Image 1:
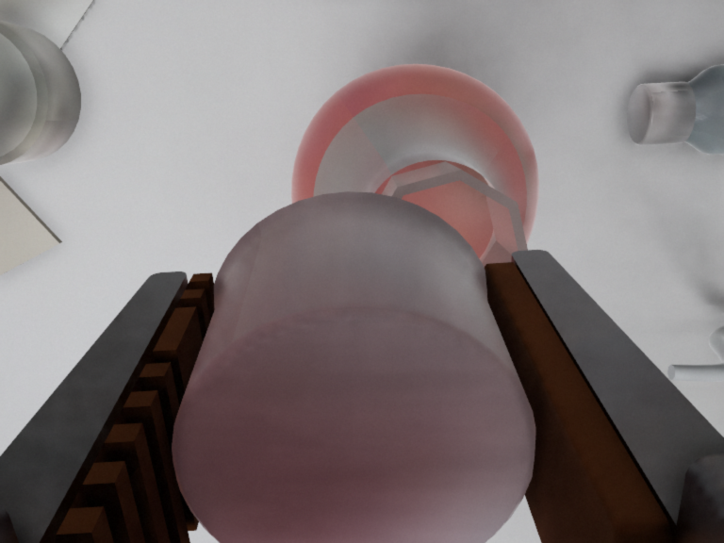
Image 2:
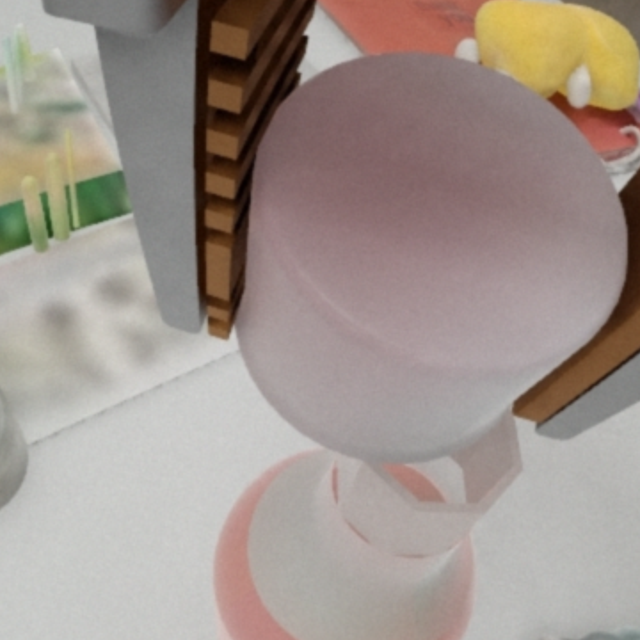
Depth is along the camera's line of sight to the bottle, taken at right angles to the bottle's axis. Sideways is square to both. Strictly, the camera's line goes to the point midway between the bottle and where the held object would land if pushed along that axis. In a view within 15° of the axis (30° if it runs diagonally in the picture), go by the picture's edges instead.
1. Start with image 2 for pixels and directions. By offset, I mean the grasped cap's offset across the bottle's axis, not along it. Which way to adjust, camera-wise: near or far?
Far.
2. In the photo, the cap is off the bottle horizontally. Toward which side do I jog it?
The right side
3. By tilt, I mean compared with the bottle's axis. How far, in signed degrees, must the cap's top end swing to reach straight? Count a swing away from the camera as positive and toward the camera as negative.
+12.4°
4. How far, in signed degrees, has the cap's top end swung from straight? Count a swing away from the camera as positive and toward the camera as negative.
-12.4°
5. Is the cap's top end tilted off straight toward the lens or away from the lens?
Toward the lens, 12.4 degrees.
